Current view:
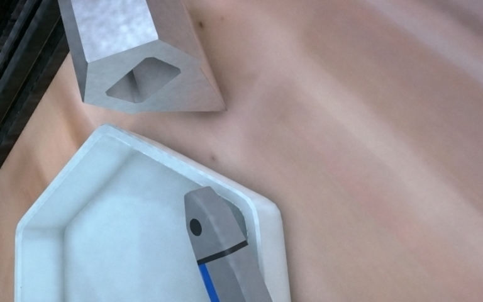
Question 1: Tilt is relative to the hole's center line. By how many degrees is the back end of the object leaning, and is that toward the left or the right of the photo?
4°, toward the right.

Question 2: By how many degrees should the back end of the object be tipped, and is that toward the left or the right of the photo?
4°, toward the left.

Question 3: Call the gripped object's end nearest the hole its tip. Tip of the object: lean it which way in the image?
Right

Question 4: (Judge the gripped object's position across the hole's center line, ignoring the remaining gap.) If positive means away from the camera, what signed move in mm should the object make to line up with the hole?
+2 mm

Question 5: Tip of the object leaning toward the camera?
Yes

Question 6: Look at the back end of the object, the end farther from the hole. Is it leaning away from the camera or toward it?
Away

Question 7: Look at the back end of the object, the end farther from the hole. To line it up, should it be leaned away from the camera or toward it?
Toward it

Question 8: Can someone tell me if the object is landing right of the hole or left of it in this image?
It's landing right of it.

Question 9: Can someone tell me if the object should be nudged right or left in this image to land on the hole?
It should be nudged left.
